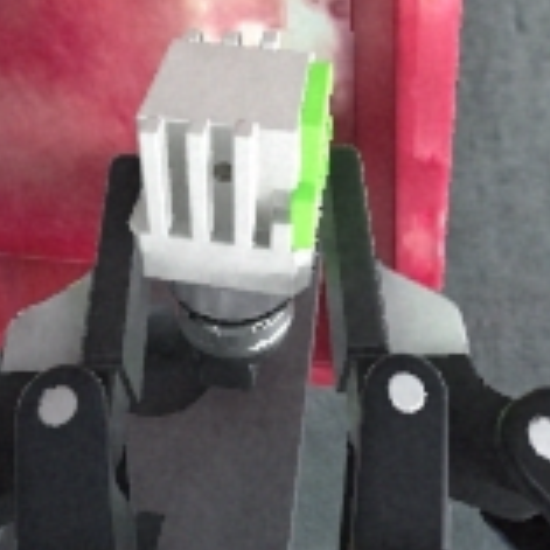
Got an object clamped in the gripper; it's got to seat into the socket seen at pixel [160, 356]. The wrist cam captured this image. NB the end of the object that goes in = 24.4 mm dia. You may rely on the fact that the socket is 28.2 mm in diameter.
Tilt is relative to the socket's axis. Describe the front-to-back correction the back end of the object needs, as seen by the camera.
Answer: Leaning toward the camera
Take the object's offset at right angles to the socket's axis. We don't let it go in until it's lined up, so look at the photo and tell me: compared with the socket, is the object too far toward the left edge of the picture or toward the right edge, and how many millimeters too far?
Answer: Toward the right edge, 17.0 mm
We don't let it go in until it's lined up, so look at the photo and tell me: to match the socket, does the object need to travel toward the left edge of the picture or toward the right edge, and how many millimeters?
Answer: Toward the left edge, 17.0 mm
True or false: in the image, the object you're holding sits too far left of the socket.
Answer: False
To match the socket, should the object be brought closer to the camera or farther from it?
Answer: Farther
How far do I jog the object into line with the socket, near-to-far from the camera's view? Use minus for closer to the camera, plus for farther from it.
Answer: +9.0 mm
